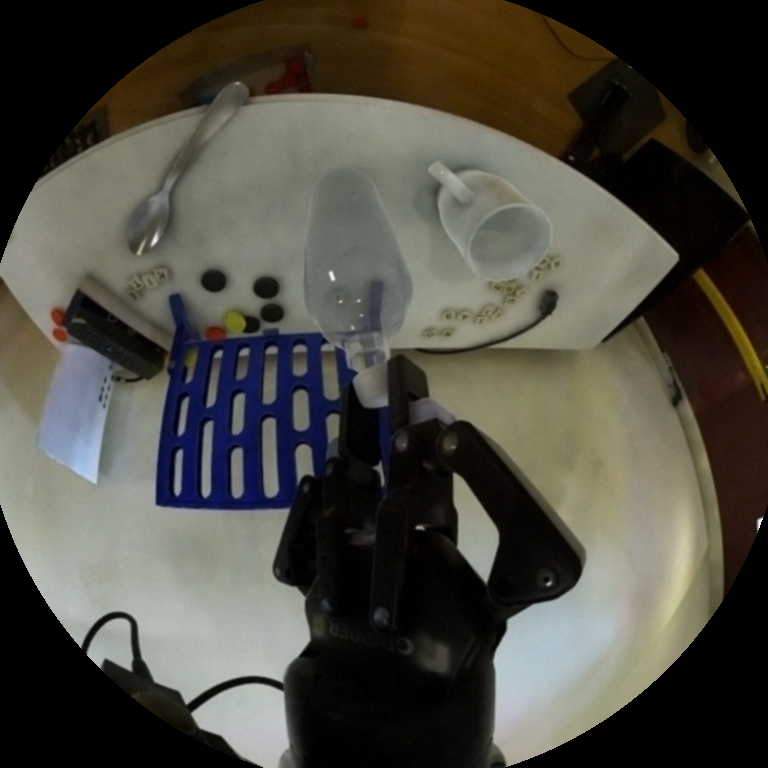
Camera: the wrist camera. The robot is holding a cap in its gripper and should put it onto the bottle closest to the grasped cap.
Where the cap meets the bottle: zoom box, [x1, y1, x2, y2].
[300, 300, 420, 420]
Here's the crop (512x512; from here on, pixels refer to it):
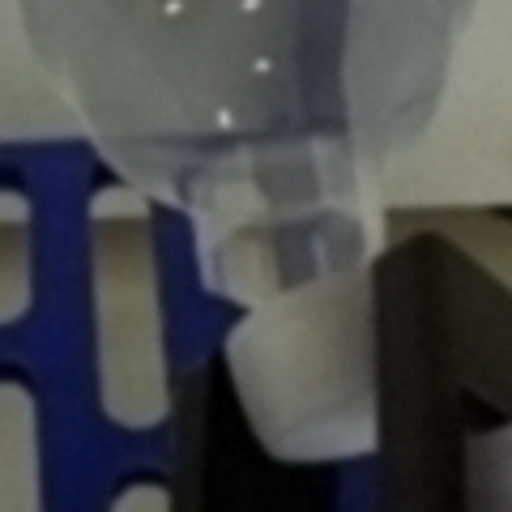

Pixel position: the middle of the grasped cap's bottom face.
[342, 319]

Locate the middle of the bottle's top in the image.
[292, 257]

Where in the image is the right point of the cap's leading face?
[456, 287]

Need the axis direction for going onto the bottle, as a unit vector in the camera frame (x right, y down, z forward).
[-0.16, -0.87, 0.46]

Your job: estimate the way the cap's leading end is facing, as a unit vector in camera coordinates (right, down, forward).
[-0.27, -0.91, 0.32]

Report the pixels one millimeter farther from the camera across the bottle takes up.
4.8

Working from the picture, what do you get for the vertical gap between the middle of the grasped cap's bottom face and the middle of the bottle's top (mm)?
5.2 mm

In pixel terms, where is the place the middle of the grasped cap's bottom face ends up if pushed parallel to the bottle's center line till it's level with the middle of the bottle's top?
[335, 282]

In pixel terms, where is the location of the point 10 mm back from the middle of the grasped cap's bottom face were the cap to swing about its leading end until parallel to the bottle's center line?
[356, 396]

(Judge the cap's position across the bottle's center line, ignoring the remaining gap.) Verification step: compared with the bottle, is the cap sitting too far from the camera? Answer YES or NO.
YES

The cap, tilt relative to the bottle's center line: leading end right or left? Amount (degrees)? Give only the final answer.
left, 6°

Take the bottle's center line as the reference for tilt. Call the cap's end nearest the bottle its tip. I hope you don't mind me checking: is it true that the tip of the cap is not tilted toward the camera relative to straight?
No

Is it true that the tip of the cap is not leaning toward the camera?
No

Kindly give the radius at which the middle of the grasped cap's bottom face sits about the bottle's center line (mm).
8.2 mm
